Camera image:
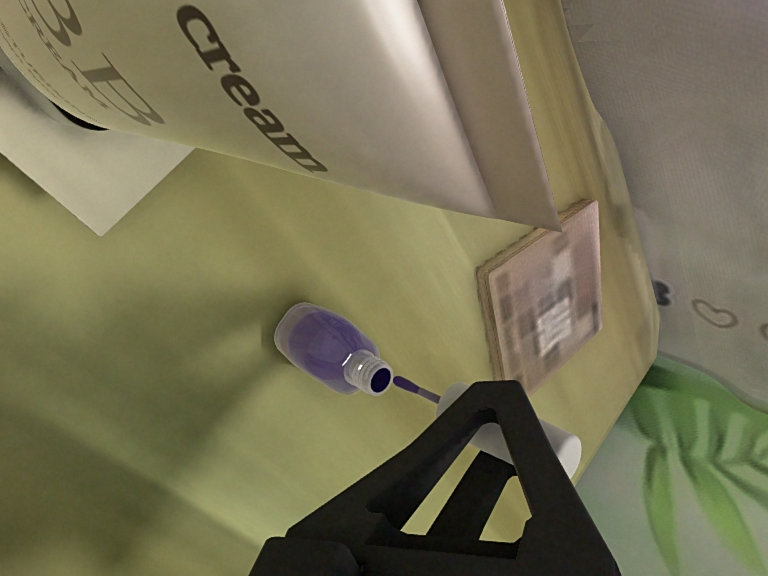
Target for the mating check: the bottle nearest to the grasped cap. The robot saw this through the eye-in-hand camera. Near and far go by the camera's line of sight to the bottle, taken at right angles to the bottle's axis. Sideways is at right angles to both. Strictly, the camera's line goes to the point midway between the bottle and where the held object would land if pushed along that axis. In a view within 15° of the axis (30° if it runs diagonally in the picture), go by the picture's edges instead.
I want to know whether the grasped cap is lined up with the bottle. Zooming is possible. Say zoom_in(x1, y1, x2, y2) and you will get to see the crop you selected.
zoom_in(360, 320, 480, 440)
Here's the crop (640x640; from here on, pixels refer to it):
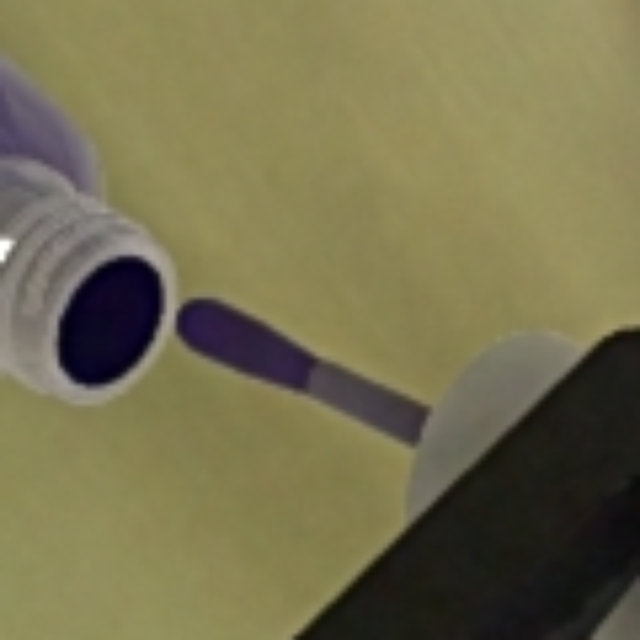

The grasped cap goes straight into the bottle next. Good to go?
Not yet. Tilt the grasped cap's back end 4 deg toward the bottom of the picture, pivoting on its leading end. Shift the grasped cap 2.8 mm toward the bottom of the picture and 6.1 mm toward the viewer. Then slide it straight in.
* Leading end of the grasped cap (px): (190, 318)
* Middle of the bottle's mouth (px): (112, 322)
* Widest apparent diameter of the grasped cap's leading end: 59 px
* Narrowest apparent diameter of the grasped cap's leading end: 39 px
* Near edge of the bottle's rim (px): (70, 298)
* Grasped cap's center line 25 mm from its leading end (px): (467, 449)
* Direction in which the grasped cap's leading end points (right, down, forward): [-0.66, -0.20, 0.72]
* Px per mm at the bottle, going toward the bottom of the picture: 15.4
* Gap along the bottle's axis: 0.3 mm
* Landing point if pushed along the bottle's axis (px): (187, 317)
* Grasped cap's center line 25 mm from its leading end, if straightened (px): (456, 475)
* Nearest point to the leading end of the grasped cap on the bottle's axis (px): (114, 323)
